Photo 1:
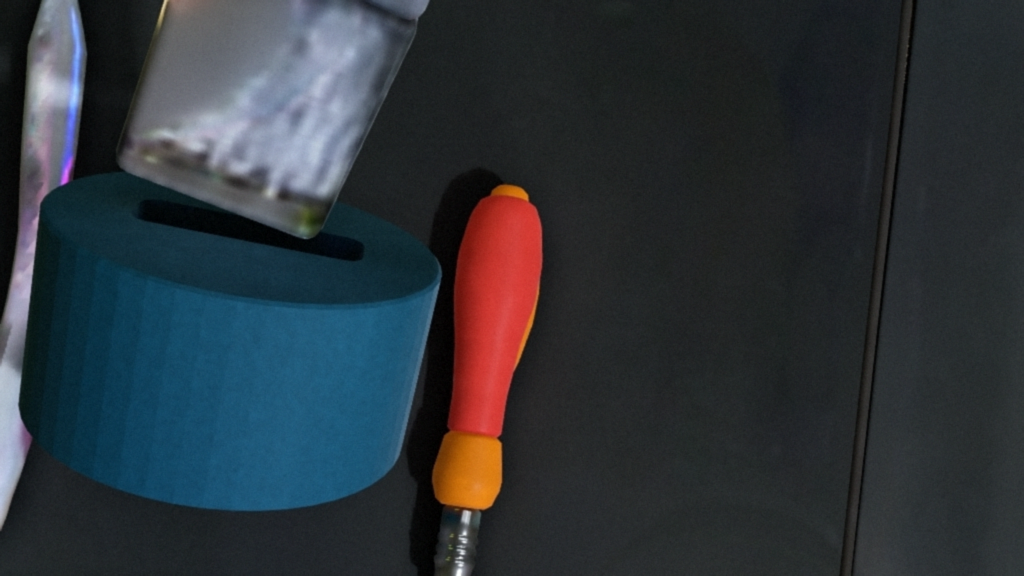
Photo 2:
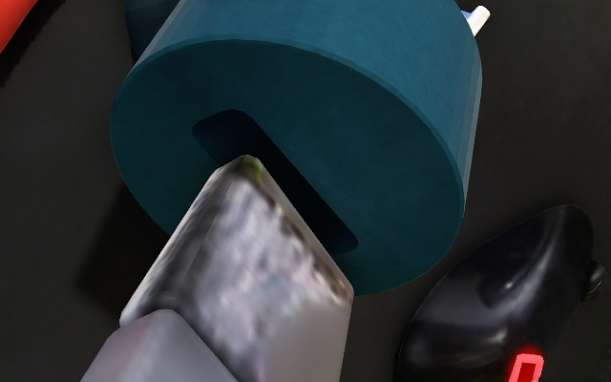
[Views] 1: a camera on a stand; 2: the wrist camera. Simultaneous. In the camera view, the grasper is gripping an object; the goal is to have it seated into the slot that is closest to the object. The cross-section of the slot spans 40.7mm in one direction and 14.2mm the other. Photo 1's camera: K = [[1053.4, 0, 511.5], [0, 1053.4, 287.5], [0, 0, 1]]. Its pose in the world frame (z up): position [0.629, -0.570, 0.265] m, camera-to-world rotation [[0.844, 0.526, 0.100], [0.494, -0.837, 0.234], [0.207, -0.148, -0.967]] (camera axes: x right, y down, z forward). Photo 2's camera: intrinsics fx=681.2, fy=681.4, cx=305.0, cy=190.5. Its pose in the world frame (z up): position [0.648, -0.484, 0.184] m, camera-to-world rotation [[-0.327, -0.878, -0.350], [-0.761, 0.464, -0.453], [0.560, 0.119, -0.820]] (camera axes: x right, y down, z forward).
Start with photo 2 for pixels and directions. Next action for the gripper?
Tilt the object's back end 18.9° away from the camera, pivoting on its leading end. Move the object 4.5 mm left and 5.4 mm toward the camera. Then guide it straight in.
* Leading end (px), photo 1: (218, 197)
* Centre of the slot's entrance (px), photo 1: (252, 229)
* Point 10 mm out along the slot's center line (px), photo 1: (261, 176)
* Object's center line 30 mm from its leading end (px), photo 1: (275, 53)
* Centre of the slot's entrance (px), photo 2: (278, 190)
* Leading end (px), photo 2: (288, 231)
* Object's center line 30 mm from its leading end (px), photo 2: (252, 332)
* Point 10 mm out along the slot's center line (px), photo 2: (263, 229)
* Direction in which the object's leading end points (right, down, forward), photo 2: [0.17, -0.48, 0.86]
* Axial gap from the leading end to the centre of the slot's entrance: 4.2 mm
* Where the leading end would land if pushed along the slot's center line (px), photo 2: (294, 215)
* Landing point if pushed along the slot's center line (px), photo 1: (214, 219)
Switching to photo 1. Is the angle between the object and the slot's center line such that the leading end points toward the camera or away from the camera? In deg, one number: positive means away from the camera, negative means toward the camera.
15.8
